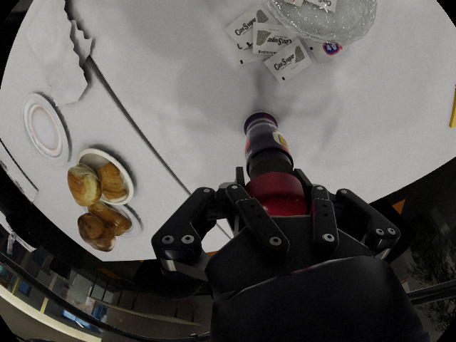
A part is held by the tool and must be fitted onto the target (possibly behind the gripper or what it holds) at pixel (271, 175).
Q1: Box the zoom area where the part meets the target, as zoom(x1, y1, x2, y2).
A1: zoom(210, 130, 320, 240)
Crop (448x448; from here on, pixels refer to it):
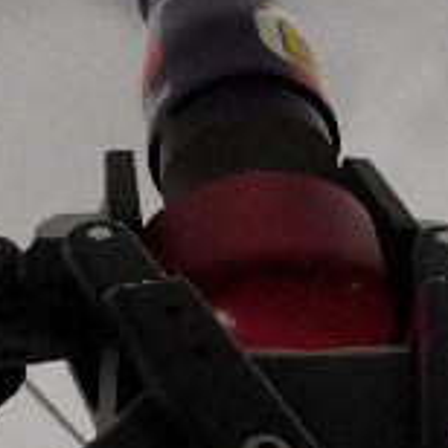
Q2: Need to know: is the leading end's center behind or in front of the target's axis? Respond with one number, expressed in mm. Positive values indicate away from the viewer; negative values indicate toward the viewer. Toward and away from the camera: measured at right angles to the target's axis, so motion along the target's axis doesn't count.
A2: -3.3
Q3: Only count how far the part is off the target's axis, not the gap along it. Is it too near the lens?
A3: Yes
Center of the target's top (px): (251, 186)
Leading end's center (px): (253, 264)
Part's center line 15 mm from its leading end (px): (263, 322)
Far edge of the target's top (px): (263, 249)
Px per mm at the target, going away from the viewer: 3.3
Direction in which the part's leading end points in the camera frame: [0.04, -0.65, 0.76]
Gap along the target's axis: 28.0 mm
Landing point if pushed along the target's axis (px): (237, 177)
